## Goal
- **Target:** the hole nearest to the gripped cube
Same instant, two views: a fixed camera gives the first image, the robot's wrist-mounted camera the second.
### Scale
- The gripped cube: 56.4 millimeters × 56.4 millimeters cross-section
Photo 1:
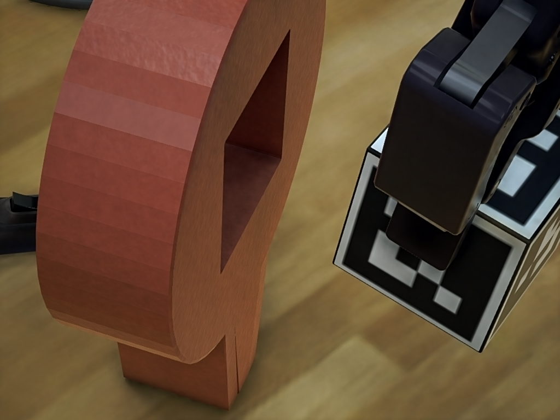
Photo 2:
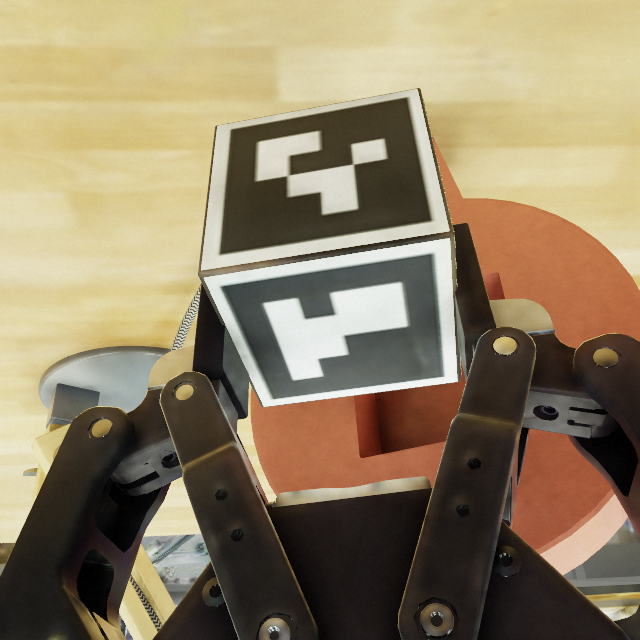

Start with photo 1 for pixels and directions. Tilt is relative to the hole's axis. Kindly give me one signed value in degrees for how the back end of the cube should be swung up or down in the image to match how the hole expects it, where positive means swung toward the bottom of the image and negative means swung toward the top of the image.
-14°

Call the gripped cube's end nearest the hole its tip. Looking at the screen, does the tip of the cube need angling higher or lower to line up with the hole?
Lower
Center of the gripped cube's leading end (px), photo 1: (392, 157)
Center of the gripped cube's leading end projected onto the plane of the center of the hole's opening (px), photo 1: (269, 122)

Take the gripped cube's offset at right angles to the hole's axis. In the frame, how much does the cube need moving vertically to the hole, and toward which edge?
10.3 mm, toward the bottom edge

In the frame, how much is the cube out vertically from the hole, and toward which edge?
10.3 mm, toward the top edge

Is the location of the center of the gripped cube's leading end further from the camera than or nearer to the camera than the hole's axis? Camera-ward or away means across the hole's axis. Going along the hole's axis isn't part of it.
Further

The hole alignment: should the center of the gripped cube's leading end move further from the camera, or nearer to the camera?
Nearer
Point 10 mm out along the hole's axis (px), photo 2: (423, 349)
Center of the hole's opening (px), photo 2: (431, 362)
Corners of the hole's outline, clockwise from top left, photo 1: (290, 27), (281, 159), (220, 275), (224, 143)
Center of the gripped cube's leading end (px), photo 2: (353, 318)
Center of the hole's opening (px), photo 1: (255, 151)

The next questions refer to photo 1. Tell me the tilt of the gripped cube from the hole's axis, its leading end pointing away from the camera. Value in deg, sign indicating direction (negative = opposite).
4

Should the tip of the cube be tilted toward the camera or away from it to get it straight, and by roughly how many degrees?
Toward the camera, 4°
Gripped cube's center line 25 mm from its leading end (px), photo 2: (339, 261)
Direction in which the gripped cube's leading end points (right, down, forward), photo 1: [-0.83, -0.50, 0.25]
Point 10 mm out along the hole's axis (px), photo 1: (284, 160)
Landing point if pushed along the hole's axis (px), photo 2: (394, 374)

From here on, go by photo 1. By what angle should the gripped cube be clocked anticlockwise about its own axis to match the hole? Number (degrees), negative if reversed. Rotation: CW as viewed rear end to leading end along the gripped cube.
-1

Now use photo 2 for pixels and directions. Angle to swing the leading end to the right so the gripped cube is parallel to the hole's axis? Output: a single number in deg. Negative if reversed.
12

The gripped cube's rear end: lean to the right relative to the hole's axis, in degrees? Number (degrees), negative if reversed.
12
